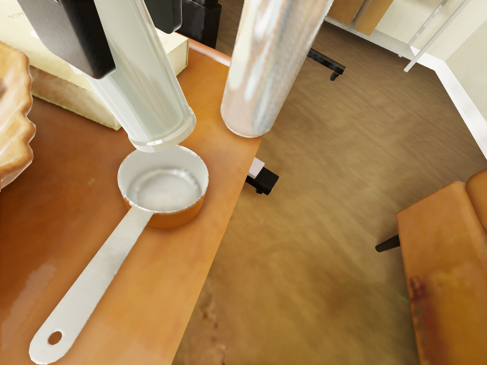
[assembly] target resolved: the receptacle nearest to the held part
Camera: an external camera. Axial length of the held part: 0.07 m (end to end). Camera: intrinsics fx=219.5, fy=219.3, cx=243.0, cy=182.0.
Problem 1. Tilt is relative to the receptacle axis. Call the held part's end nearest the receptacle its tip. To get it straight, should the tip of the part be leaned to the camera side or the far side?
Lean it 9.4° to the far side.
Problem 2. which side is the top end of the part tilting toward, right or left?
left
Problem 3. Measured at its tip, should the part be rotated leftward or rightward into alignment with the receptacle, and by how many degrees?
Leftward, 24.6°
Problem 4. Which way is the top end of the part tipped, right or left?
It's tipped left.
